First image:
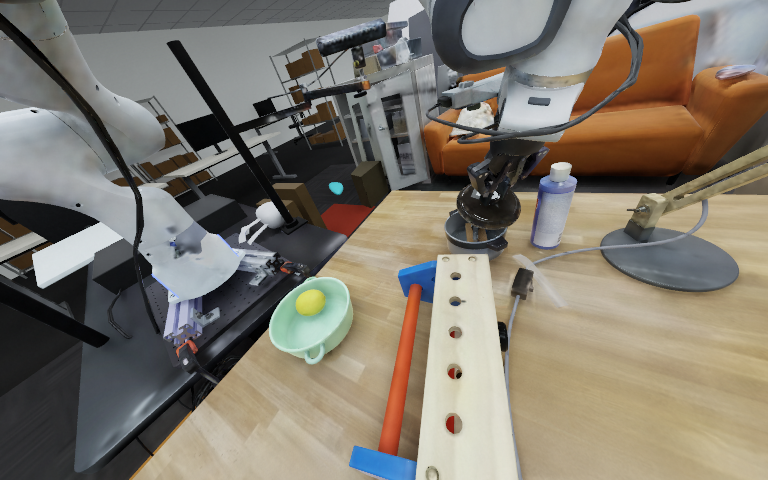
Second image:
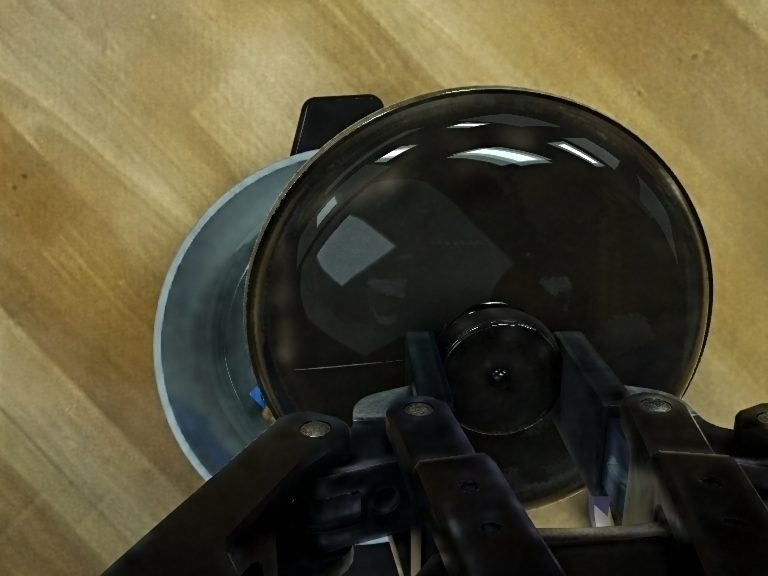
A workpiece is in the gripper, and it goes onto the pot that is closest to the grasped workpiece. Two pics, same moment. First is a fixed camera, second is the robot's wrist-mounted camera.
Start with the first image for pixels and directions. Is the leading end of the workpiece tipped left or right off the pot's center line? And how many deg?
14° left
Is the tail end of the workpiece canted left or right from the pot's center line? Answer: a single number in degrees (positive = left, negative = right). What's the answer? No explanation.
-14
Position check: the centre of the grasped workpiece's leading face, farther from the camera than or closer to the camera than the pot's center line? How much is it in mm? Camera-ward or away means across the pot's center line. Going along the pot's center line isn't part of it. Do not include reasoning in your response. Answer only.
25.7 mm farther
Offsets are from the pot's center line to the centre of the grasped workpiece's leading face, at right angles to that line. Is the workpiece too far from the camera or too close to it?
Too far from the camera, by 25.7 mm.
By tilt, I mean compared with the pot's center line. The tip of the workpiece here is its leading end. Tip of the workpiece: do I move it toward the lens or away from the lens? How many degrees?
Toward the lens, 19°
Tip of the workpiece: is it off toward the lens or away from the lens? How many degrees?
Away from the lens, 19°
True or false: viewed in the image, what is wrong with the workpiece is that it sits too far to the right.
True
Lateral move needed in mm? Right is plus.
-24.0 mm
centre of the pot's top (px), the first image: (474, 223)
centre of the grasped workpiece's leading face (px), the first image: (487, 204)
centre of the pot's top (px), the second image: (353, 344)
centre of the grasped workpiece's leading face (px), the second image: (476, 321)
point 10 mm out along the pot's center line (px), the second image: (352, 345)
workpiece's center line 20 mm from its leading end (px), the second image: (489, 355)
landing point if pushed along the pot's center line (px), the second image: (464, 320)
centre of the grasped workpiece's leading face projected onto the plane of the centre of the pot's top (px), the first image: (487, 216)
